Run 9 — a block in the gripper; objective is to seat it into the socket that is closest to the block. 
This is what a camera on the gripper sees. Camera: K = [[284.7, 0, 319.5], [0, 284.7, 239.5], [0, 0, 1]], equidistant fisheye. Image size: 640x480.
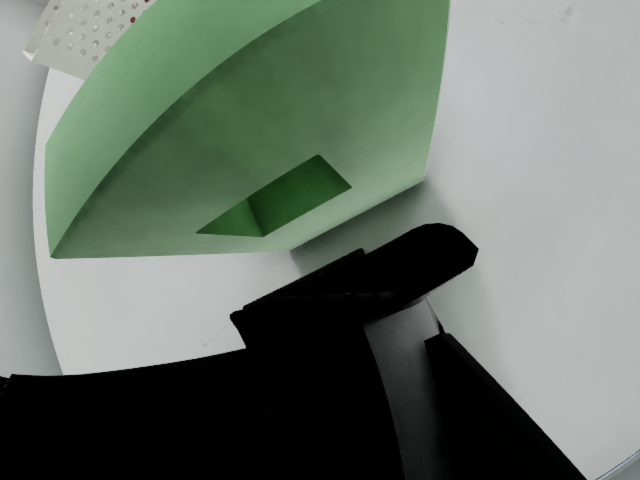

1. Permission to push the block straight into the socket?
No. Twist the block 5 degrees counterclockwise, as seen from its rear end. Shift the block 9 mm closer to the camera. Then push it straight in.
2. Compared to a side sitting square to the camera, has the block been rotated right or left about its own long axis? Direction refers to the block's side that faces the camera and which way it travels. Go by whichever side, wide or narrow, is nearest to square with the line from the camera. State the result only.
Left
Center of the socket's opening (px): (283, 206)
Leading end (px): (314, 274)
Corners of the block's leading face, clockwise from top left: (240, 306), (361, 246), (369, 249), (285, 291)
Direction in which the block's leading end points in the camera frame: [-0.44, -0.89, 0.15]
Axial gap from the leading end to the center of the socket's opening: 17 mm
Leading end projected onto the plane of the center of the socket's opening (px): (287, 215)
